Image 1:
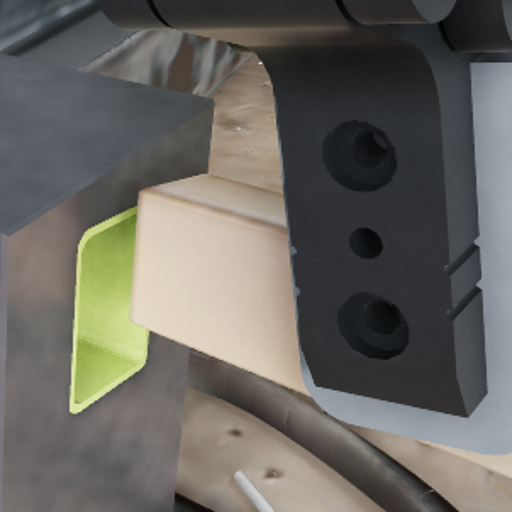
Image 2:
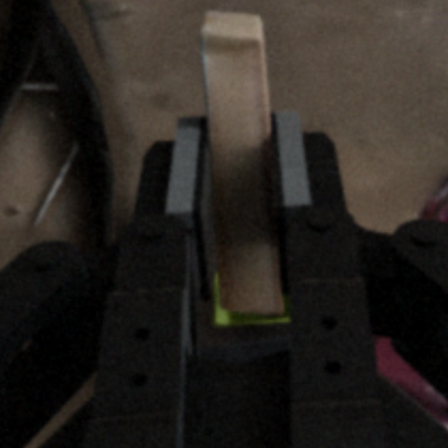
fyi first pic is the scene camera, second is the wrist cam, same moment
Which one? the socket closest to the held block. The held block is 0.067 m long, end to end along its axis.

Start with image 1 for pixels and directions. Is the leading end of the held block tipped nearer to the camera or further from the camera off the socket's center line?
Further
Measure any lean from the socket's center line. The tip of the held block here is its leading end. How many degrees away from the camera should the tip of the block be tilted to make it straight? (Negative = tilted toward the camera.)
-5°
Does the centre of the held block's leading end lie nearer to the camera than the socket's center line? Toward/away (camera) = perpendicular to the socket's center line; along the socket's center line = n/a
Yes
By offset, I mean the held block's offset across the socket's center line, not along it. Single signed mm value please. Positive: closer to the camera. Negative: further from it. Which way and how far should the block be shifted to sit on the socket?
-6
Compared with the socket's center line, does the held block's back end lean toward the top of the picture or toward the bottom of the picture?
Down
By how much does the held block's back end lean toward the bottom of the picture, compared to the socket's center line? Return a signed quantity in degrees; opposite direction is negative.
2
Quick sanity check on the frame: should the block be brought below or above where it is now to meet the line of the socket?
Below
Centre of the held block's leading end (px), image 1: (159, 245)
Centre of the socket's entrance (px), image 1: (115, 305)
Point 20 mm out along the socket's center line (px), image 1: (263, 357)
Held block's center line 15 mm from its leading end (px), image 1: (271, 284)
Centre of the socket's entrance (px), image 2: (256, 294)
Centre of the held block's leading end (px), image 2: (253, 297)
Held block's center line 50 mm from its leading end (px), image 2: (241, 95)
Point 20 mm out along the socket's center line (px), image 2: (243, 221)
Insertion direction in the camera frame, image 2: [0.14, 0.94, 0.31]
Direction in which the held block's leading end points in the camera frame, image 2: [0.04, 0.95, 0.32]
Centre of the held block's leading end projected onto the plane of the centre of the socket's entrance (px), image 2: (257, 317)
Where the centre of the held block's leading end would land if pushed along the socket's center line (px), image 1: (120, 233)
